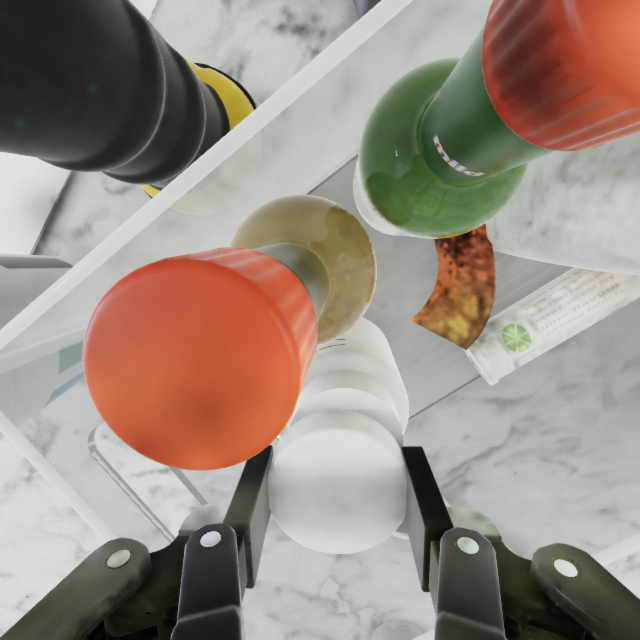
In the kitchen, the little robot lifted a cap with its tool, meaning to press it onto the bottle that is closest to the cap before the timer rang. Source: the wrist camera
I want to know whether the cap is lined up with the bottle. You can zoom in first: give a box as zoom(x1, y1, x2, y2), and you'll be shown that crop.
zoom(200, 360, 460, 620)
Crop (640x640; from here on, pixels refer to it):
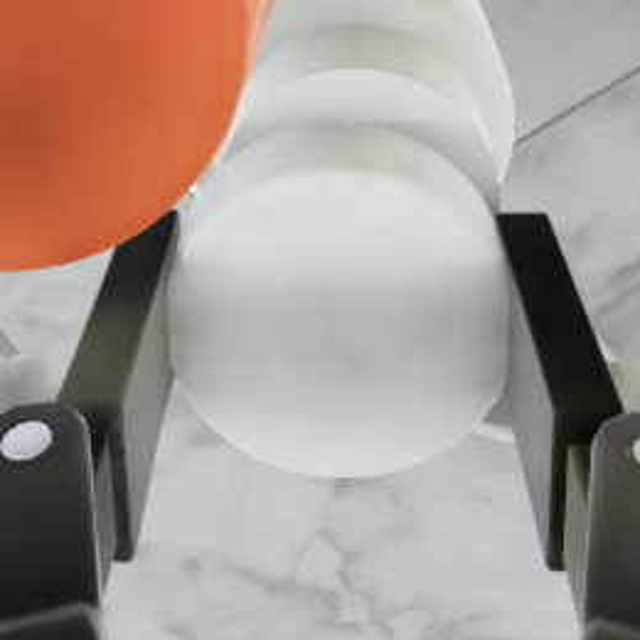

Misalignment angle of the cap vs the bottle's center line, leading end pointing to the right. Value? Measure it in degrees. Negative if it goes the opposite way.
-2

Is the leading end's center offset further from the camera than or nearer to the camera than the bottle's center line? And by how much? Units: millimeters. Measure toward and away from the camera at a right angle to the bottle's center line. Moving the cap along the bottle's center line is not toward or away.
Further, 10.2 mm
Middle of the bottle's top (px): (357, 200)
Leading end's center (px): (338, 269)
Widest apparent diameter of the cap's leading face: 325 px
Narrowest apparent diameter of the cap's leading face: 285 px
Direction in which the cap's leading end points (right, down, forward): [0.04, -0.22, 0.97]
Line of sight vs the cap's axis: 35°
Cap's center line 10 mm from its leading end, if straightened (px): (336, 315)
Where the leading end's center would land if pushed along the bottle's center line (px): (338, 262)
